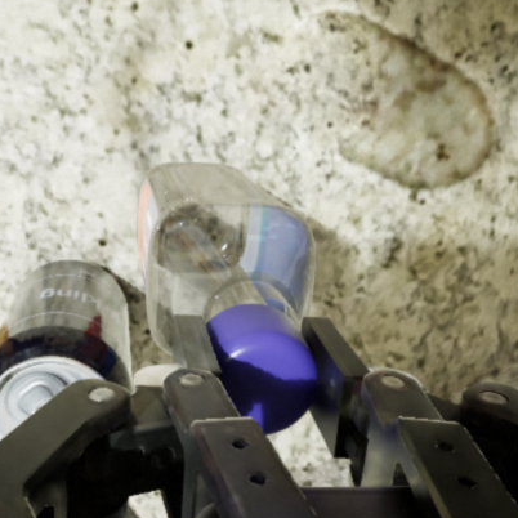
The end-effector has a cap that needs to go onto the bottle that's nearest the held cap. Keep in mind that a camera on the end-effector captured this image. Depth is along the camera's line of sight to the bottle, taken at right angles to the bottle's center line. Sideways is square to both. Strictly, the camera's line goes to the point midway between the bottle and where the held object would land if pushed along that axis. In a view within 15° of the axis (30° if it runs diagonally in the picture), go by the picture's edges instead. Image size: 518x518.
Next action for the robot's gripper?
Swing the cap's rear end 3° to the near side, pivoting on its leading end. Shift the cap 5.6 mm right and 3.1 mm to the far side. Then push it straight on.
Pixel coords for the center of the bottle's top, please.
(260, 337)
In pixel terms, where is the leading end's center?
(247, 353)
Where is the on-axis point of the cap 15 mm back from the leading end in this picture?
(258, 381)
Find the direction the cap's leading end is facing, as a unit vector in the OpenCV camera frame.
[-0.07, -0.36, 0.93]
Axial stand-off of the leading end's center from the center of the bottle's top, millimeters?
11.6 mm
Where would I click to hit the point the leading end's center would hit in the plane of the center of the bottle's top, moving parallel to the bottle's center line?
(239, 337)
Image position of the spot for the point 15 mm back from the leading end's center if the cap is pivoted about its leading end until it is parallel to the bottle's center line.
(259, 378)
